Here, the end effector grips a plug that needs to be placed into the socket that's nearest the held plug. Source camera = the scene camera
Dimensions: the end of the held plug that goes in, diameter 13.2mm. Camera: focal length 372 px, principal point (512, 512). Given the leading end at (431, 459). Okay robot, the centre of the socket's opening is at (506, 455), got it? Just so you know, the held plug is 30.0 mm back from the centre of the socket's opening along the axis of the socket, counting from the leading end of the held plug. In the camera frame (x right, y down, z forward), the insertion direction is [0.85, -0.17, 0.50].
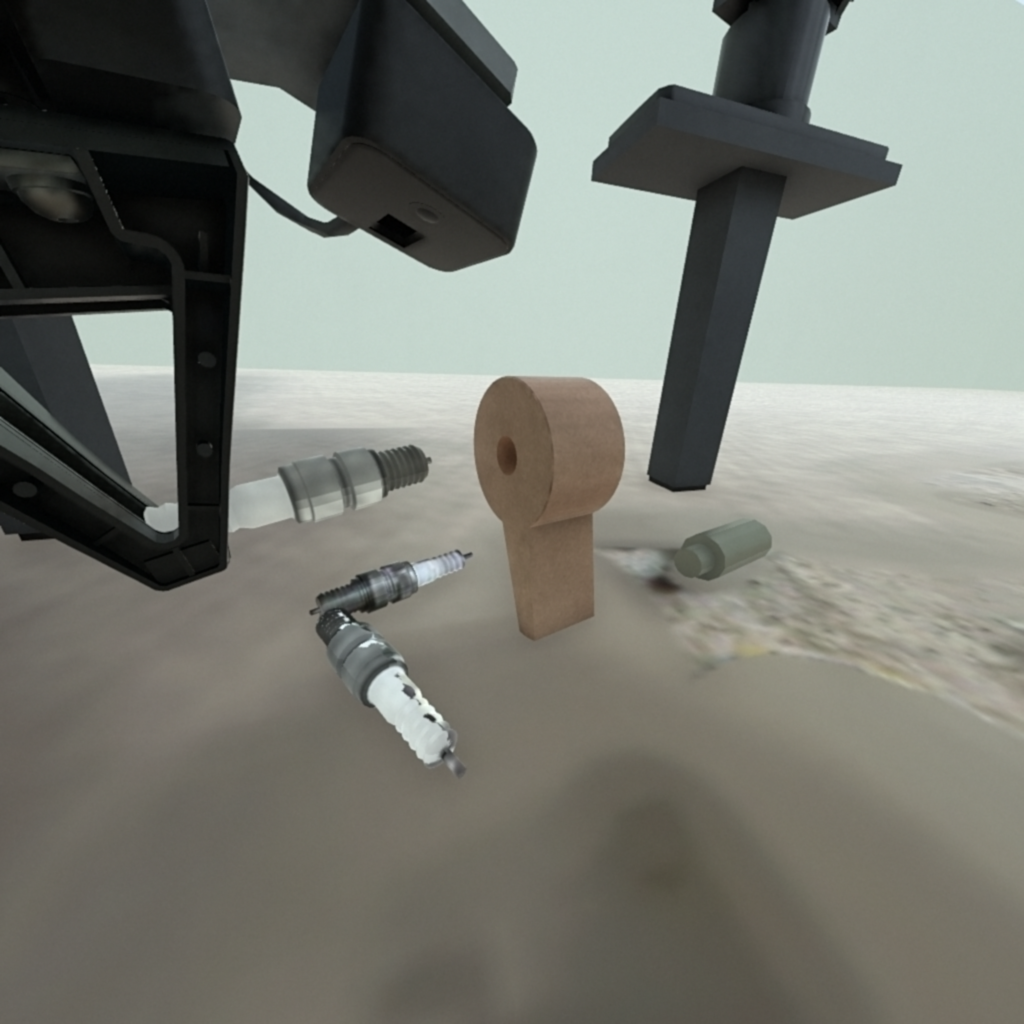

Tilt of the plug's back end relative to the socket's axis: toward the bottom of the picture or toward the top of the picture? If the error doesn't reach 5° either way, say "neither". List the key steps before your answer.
Leading end at (431, 459)
50 mm back along its center line: (269, 501)
If it were straight, that would be at (262, 477)
The difference has a component of 24.3 px toward the bottom of the picture
At about 3.64 px/mm, that's 24.3 / 3.64 = 6.7 mm
Its back end leans asin(6.7 / 50) = 8° that way, so its leading end points toward the top of the picture
Final answer: Down

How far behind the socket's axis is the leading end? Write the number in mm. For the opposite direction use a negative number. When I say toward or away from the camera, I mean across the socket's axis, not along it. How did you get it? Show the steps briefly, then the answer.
Leading end at (431, 459), socket at (506, 455)
Gap along the axis ≈ 30.0 mm
Pushed straight in, it lands at (505, 452)
Its miss has a component of 0.8 px away from the viewer
Scale that way ≈ 1.3 px/mm
Offset = 0.8 / 1.3 = 0.6 mm
Final answer: 0.6

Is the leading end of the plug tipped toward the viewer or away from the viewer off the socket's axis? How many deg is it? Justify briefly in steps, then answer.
If it were straight, the plug would be seen about 71° from end-on
It's seen about 65° from end-on
Its back end leans 71 - 65 = 6° toward the viewer, so its leading end points away from the viewer
Final answer: 6° away
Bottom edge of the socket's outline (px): (508, 475)
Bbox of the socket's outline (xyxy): [496, 435, 516, 475]
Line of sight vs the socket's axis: 60°
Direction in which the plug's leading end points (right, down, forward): [0.77, -0.31, 0.57]
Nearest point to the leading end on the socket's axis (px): (432, 463)
